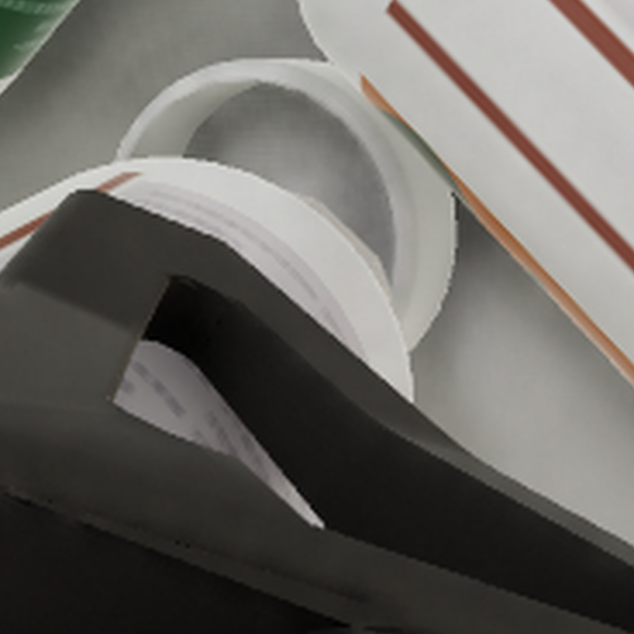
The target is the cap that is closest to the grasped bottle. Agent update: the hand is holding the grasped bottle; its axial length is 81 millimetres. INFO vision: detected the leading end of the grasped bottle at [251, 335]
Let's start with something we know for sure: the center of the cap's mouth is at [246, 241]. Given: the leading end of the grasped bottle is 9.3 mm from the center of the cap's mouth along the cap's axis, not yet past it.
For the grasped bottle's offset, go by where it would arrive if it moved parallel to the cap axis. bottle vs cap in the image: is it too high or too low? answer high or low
low

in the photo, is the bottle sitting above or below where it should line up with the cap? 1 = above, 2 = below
2

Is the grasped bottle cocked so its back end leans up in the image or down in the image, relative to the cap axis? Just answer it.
down

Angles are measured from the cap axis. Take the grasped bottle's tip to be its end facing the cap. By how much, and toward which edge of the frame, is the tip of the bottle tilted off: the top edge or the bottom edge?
9.7° toward the top edge

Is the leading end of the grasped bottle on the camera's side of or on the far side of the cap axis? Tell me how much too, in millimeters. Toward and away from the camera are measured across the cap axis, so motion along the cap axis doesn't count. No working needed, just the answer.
2.7 mm to the camera's side

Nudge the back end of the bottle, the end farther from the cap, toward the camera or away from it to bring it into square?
Away from it

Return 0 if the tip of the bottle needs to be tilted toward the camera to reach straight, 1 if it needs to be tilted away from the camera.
0
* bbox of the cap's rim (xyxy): [111, 79, 392, 396]
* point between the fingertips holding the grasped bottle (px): [13, 460]
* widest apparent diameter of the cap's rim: 321 px
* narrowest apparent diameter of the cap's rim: 279 px
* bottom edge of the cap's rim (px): [285, 395]
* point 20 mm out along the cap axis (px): [156, 260]
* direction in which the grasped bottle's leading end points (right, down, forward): [0.34, -0.34, 0.88]
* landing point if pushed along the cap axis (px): [289, 323]
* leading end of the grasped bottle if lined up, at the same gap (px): [206, 249]
